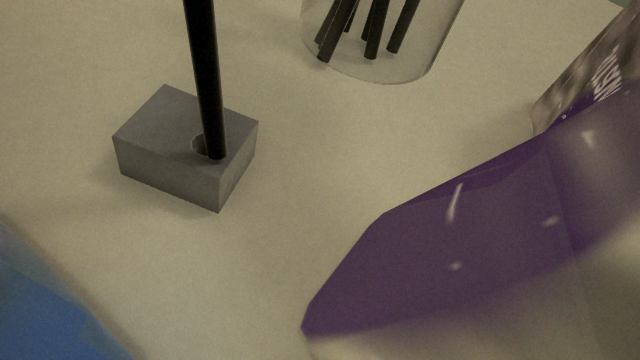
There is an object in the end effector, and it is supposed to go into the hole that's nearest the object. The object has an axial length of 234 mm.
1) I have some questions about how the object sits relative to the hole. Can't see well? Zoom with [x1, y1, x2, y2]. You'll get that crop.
[170, 100, 270, 200]
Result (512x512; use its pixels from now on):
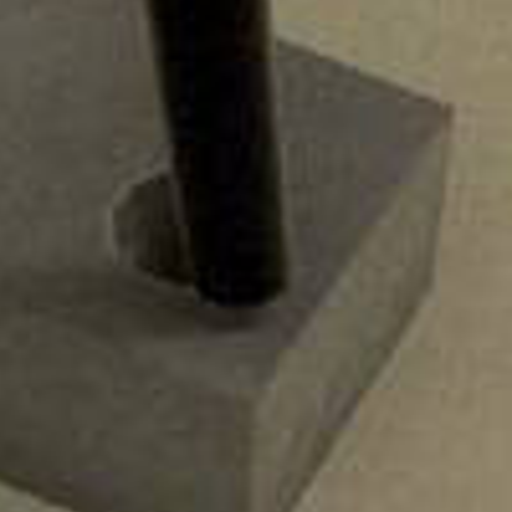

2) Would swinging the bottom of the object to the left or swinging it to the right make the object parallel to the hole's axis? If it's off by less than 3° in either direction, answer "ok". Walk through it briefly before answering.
Bottom at (241, 265)
10 mm back along its center line: (230, 178)
If it were straight, that would be at (243, 178)
The difference has a component of 13.6 px to the left
At about 13.51 px/mm, that's 13.6 / 13.51 = 1.0 mm
Its back end leans asin(1.0 / 10) = 6° that way, so its bottom points to the right
So: Left

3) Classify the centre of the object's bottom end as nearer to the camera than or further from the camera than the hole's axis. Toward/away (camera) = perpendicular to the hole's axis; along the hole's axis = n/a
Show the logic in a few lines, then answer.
Bottom at (241, 265), hole at (196, 226)
Gap along the axis ≈ 2.9 mm
Pushed straight in, it lands at (240, 289)
Its miss has a component of 61.2 px nearer to the camera
Scale that way ≈ 9.17 px/mm
Offset = 61.2 / 9.17 = 6.7 mm
So: Nearer
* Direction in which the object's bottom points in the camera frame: [-0.11, 0.61, 0.78]
